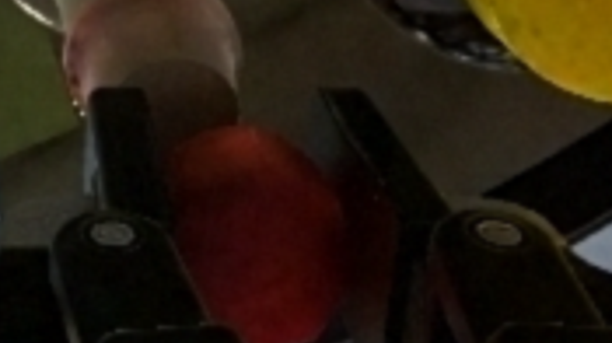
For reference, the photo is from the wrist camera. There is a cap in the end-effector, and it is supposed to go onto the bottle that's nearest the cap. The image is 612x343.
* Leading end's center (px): (230, 214)

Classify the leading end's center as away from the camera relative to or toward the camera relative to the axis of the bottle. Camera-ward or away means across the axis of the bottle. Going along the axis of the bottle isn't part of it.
Away

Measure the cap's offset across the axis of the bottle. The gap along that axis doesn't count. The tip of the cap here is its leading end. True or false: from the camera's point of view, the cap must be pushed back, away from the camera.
False
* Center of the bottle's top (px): (173, 120)
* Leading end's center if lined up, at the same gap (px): (185, 158)
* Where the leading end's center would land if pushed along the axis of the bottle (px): (216, 174)
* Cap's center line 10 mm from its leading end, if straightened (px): (246, 257)
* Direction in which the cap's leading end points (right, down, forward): [-0.03, -0.29, 0.96]
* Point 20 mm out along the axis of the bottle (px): (198, 197)

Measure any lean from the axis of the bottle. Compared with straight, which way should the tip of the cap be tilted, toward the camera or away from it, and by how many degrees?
Toward the camera, 5°

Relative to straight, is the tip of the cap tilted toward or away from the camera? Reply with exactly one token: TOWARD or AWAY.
AWAY
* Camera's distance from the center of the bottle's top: 17.0 cm
